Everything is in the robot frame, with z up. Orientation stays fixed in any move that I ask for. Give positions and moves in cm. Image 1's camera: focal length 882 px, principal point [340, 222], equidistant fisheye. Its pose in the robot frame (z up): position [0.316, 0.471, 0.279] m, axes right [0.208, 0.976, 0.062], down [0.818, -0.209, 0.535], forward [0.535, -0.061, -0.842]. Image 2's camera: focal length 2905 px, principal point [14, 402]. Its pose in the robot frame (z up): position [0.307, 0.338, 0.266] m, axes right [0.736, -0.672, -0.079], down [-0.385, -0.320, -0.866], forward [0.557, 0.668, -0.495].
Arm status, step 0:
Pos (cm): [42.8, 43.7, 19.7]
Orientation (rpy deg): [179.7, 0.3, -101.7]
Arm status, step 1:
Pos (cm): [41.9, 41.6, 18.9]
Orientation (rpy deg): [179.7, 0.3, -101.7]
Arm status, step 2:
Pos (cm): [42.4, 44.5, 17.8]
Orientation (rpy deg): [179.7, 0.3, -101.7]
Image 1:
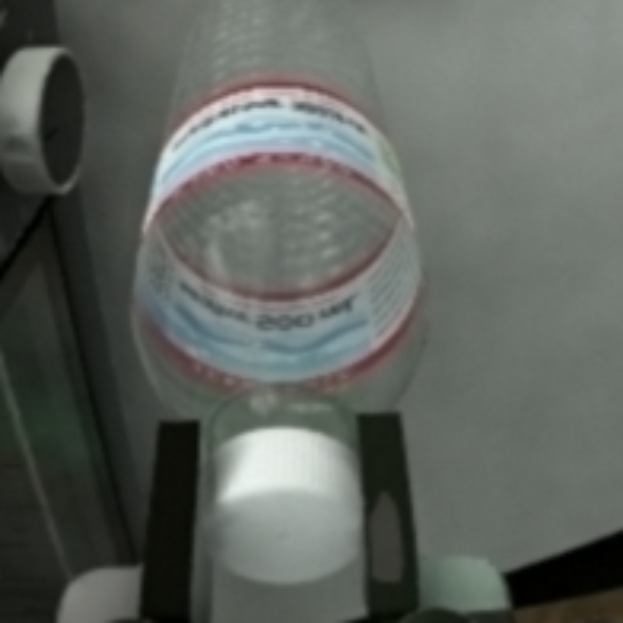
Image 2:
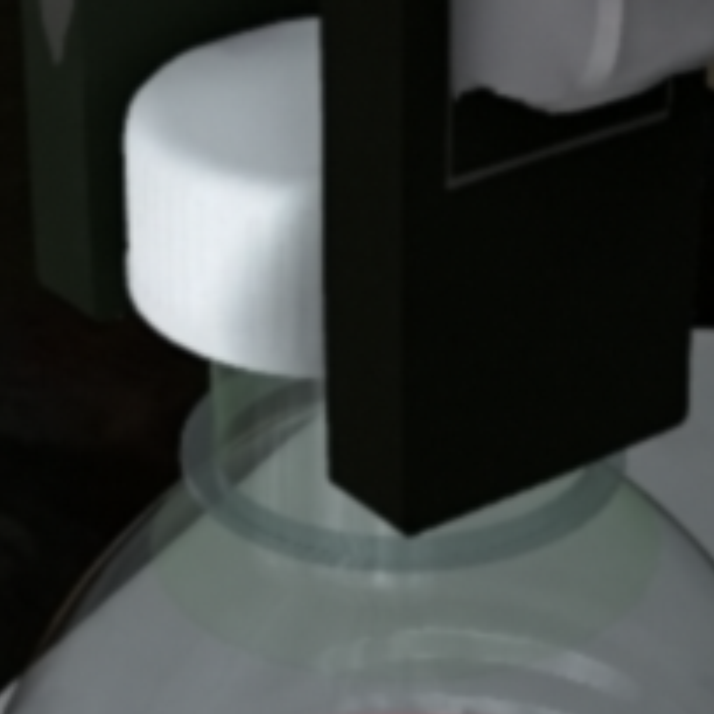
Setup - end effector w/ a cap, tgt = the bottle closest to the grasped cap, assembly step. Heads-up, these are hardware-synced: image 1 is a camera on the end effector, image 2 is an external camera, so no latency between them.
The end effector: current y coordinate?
44.5 cm

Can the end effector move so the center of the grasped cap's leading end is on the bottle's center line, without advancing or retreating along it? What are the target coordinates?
[42.7, 44.4, 17.8]

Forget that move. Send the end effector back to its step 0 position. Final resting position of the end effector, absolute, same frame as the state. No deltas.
[42.8, 43.7, 19.7]

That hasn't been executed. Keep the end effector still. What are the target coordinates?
[42.4, 44.5, 17.8]
